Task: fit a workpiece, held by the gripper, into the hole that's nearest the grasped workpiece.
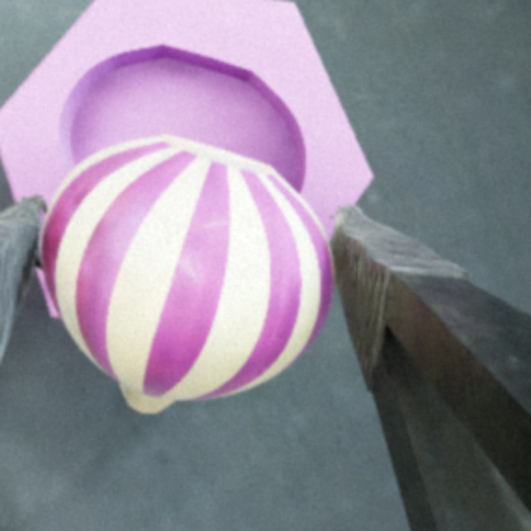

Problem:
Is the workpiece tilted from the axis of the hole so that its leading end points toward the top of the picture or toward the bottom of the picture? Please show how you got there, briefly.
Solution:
Leading end at (185, 256)
30 mm back along its center line: (190, 311)
If it were straight, that would be at (183, 272)
The difference has a component of 40.2 px toward the bottom of the picture
At about 6.96 px/mm, that's 40.2 / 6.96 = 5.8 mm
Its rear end leans asin(5.8 / 30) = 11° that way, so its leading end points toward the top of the picture
Answer: Up
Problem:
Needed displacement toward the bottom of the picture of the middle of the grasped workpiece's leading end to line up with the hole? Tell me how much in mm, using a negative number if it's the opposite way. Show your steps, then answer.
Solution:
Leading end at (185, 256), hole at (180, 149)
Gap along the axis ≈ 28.9 mm
Pushed straight in, it lands at (187, 245)
Its miss has a component of 96.5 px toward the bottom of the picture
Scale that way ≈ 4.32 px/mm
Offset = 96.5 / 4.32 = 22.3 mm
Answer: -22.3
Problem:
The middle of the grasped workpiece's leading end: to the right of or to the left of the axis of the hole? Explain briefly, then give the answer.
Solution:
Leading end at (185, 256), hole at (180, 149)
Gap along the axis ≈ 28.9 mm
Pushed straight in, it lands at (187, 245)
Its miss has a component of 7.5 px right
Scale that way ≈ 4.15 px/mm
Offset = 7.5 / 4.15 = 1.8 mm
Answer: Right
